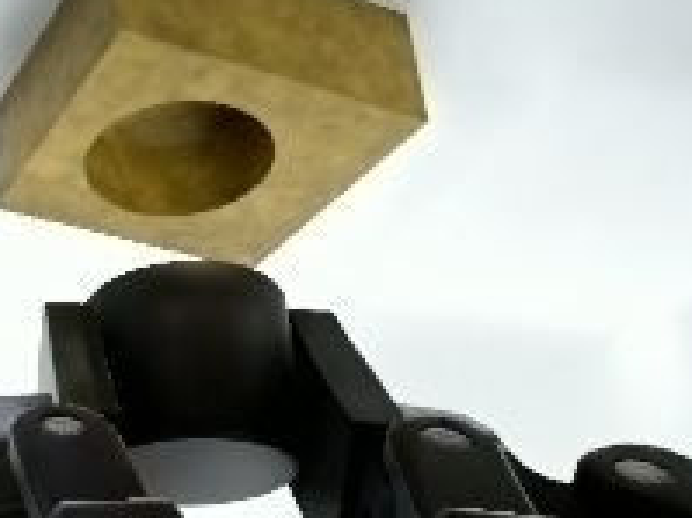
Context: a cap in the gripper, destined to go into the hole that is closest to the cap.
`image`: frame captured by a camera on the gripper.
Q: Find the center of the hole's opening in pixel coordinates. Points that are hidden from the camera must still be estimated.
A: (177, 162)
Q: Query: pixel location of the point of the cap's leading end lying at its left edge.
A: (80, 315)
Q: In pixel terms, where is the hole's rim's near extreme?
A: (174, 101)
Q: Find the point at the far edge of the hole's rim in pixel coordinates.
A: (181, 215)
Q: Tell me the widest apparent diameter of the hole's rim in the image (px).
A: 192 px
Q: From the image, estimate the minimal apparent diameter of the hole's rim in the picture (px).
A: 114 px
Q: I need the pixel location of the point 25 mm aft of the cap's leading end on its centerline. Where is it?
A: (191, 466)
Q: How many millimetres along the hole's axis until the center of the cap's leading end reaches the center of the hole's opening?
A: 31 mm
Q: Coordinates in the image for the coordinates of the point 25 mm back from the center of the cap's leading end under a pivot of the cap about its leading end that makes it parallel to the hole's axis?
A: (191, 464)
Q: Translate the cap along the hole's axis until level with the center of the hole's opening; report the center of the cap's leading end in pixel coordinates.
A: (172, 145)
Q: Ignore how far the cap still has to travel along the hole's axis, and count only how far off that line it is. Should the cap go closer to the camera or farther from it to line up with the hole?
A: Farther
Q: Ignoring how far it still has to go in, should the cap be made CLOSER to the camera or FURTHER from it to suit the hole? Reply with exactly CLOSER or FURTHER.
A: FURTHER
